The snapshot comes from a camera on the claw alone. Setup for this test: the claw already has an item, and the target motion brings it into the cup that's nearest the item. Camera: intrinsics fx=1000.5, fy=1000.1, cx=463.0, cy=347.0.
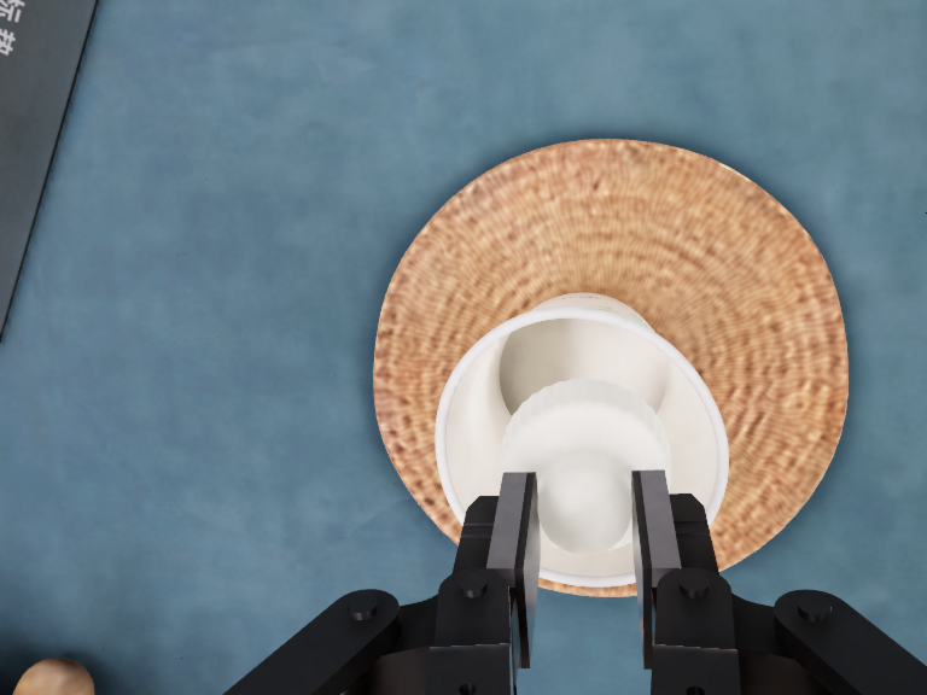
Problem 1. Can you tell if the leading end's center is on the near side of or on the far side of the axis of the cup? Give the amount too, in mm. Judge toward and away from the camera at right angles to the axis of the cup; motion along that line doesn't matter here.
Near side, 4.6 mm
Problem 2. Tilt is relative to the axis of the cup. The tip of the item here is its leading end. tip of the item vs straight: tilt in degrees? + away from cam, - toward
-7.0°
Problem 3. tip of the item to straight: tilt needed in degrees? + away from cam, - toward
+7.0°
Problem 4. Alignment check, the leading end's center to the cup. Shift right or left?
Left
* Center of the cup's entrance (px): x=580, y=453
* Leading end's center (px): x=584, y=454
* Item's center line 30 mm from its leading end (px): x=584, y=519
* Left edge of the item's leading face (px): x=501, y=449
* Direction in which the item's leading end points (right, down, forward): [0.12, -0.34, 0.93]
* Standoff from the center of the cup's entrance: 14.2 mm
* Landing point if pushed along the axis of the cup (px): x=585, y=435
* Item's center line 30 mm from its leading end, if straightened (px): x=582, y=503
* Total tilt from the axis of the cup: 7.1°
